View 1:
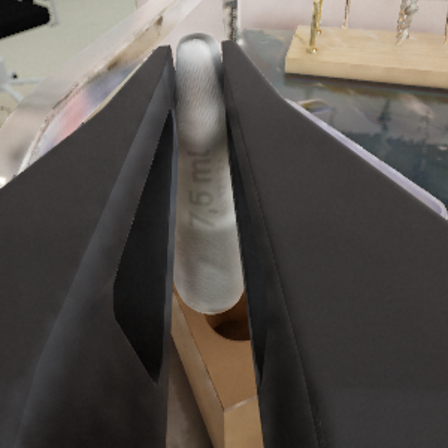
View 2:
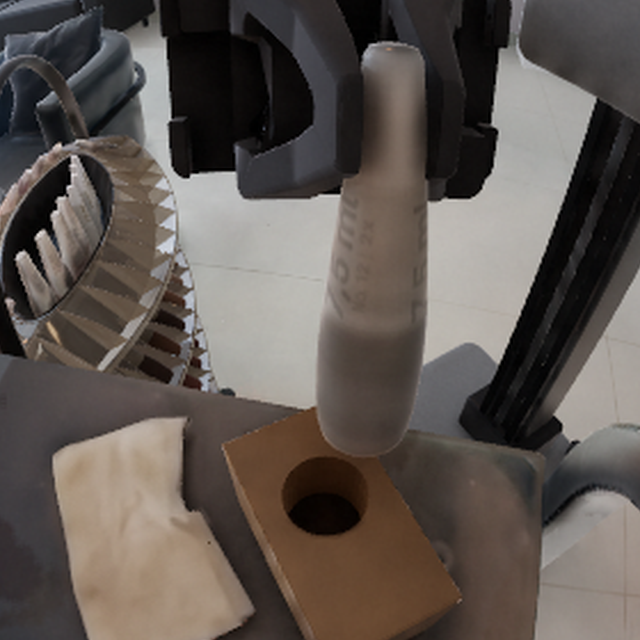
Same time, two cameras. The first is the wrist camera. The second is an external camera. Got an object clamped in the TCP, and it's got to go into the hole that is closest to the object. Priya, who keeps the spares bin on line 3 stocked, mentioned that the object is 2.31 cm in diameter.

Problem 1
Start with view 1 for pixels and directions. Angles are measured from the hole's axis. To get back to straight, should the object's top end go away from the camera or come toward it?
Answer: Away
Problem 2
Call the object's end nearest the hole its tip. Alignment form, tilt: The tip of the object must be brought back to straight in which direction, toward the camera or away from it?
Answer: The tip must be brought back 7° toward the camera.
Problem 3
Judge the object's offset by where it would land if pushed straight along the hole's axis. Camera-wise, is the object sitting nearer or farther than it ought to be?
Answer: nearer
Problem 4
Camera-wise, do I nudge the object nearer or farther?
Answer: farther
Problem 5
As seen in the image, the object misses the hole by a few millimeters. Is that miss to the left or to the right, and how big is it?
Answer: To the left, 9 mm
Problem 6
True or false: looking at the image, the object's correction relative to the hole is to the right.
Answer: True
